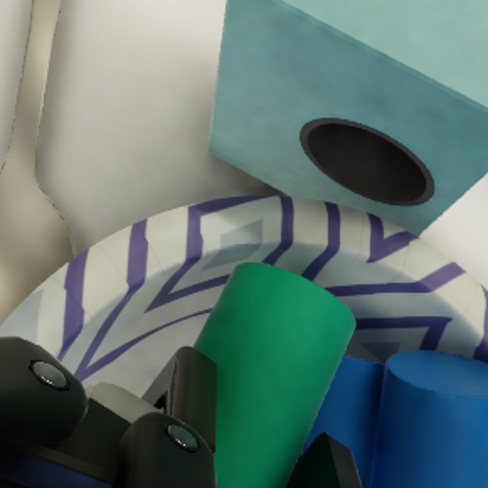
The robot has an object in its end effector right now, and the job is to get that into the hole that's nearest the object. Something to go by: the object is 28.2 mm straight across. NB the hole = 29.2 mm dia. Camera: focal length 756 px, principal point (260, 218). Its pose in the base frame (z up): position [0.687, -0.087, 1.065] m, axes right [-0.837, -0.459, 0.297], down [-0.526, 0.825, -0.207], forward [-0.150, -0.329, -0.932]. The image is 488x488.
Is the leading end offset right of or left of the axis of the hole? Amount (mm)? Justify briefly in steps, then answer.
Leading end at (294, 297), hole at (365, 164)
Gap along the axis ≈ 35.2 mm
Pushed straight in, it lands at (363, 163)
Its miss has a component of 1.8 px left
Scale that way ≈ 4.44 px/mm
Offset = 1.8 / 4.44 = 0.4 mm
Answer: Left, 0.4 mm
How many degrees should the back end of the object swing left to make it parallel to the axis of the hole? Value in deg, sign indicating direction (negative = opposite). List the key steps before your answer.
Leading end at (294, 297)
30 mm back along its center line: (231, 428)
If it were straight, that would be at (226, 427)
The difference has a component of 4.4 px right
At about 5.11 px/mm, that's 4.4 / 5.11 = 0.9 mm
Its back end leans asin(0.9 / 30) = 2° that way, so its leading end points left
Answer: 2
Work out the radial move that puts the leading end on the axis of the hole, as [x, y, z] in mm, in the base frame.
[-0.4, 0.0, 0.2]
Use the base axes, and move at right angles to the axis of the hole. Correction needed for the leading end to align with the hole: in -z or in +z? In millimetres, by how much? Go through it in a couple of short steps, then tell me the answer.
Move right ≈ 0.4 mm, along [-0.97, 0.00, 0.25]
Move away from the camera ≈ -0.1 mm, along [-0.25, 0.00, -0.97]
z: 0.4 × 0.25 + -0.1 × -0.97 = 0.2 mm
Answer: +z, 0.2 mm
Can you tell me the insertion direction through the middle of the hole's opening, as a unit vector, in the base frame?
[0.00, -1.00, 0.00]
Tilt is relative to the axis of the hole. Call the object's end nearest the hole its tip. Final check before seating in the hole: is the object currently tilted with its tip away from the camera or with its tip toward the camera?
It is tilted with its tip 3° away from the camera.
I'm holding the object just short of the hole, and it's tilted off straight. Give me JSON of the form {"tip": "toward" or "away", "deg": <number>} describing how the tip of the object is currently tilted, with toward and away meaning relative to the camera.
{"tip": "away", "deg": 3}
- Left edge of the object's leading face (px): (234, 267)
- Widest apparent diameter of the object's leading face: 134 px
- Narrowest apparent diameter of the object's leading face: 43 px
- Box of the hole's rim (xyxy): [307, 123, 426, 201]
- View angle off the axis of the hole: 63 degrees
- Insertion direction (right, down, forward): [0.46, -0.82, 0.33]
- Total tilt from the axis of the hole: 4 degrees
